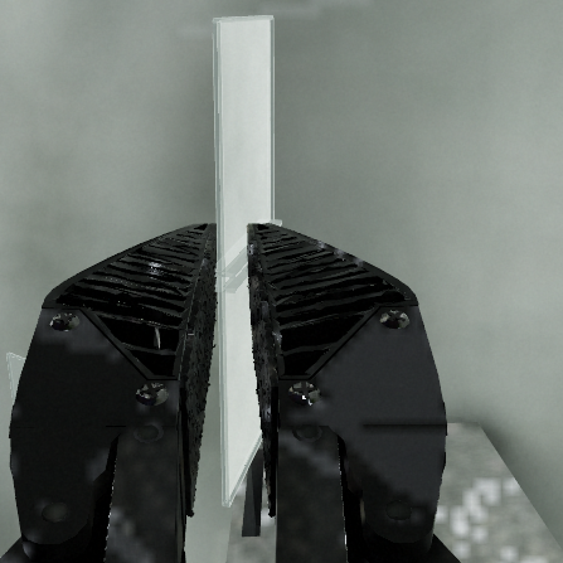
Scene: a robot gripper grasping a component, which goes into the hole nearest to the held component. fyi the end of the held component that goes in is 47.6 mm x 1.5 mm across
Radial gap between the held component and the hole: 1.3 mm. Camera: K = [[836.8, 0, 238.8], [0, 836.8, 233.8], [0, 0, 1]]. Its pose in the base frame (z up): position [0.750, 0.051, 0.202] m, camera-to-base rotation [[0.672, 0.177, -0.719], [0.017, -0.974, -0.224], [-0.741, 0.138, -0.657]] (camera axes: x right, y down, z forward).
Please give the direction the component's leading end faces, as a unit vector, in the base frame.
[-0.01, -1.00, -0.05]
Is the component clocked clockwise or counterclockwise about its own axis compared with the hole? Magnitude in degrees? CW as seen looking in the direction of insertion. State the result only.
clockwise, 12 deg
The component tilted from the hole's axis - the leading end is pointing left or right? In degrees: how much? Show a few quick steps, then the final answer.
Leading end at (251, 456)
50 mm back along its center line: (249, 268)
If it were straight, that would be at (236, 262)
The difference has a component of 12.3 px right
At about 4.13 px/mm, that's 12.3 / 4.13 = 3.0 mm
Its rear end leans asin(3.0 / 50) = 3° that way, so its leading end points left
Answer: left, 3 deg
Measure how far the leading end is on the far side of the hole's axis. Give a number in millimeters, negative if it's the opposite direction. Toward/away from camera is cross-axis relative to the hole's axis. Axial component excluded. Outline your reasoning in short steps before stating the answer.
Leading end at (251, 456), hole at (254, 487)
Gap along the axis ≈ 6.0 mm
Pushed straight in, it lands at (252, 479)
Its miss has a component of 8.6 px away from the camera
Scale that way ≈ 1.67 px/mm
Offset = 8.6 / 1.67 = 5.1 mm
Answer: +5.1
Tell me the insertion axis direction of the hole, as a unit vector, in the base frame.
[0.14, -0.99, 0.00]
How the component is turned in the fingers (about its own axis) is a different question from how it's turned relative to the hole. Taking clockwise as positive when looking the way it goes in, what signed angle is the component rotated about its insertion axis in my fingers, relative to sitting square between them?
15°
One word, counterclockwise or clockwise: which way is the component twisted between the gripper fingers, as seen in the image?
clockwise
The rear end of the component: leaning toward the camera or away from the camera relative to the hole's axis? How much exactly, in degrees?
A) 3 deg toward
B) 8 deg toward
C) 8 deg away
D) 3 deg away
B
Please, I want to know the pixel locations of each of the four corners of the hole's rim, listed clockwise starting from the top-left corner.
(249, 449), (264, 448), (260, 536), (241, 537)
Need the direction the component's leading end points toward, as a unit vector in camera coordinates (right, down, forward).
[0.01, 0.97, 0.26]
